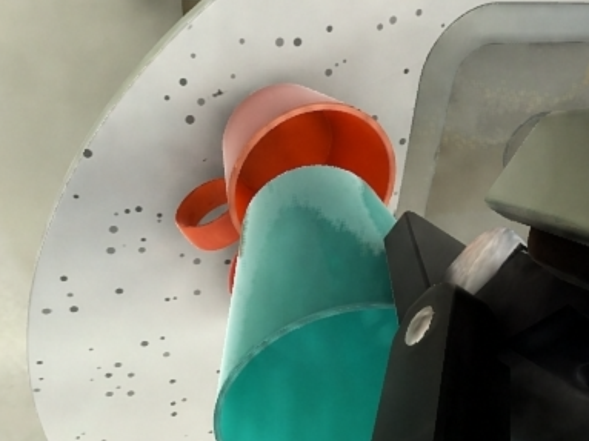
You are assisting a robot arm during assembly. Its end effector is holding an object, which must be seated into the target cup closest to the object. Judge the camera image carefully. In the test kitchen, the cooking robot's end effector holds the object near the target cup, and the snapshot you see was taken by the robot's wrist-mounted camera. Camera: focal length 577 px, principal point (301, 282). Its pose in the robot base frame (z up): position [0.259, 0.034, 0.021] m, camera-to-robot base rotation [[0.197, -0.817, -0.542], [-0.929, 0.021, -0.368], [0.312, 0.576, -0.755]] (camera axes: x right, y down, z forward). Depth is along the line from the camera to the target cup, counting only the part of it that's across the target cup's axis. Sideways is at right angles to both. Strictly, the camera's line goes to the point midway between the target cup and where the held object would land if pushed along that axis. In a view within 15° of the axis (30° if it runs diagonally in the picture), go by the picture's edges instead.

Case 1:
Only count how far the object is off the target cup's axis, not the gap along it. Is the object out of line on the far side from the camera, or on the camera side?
On the camera side, 16.9 mm.
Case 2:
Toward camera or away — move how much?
16.9 mm away from the camera.
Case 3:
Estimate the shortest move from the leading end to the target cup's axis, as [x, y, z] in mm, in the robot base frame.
[-7.8, -16.5, 0.0]
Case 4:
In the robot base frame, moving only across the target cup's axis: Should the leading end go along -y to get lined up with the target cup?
Yes
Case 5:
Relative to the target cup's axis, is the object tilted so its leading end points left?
No
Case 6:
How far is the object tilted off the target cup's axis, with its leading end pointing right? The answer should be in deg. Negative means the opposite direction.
9.0
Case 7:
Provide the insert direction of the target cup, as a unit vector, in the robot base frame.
[0.00, 0.00, -1.00]
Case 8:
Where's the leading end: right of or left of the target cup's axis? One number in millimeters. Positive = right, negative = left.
-7.0
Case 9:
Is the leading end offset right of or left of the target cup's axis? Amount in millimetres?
Left, 7.0 mm
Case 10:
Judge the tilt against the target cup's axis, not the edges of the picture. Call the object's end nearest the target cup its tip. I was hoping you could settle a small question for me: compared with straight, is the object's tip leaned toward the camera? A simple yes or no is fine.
No
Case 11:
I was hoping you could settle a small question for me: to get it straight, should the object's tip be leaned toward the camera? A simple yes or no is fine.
Yes
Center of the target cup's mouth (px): (315, 190)
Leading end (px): (313, 230)
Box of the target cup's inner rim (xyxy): [235, 110, 390, 258]
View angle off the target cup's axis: 34.1 degrees
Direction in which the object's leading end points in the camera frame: [-0.11, -0.56, 0.82]
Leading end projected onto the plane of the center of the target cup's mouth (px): (272, 166)
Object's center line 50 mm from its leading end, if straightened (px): (397, 361)
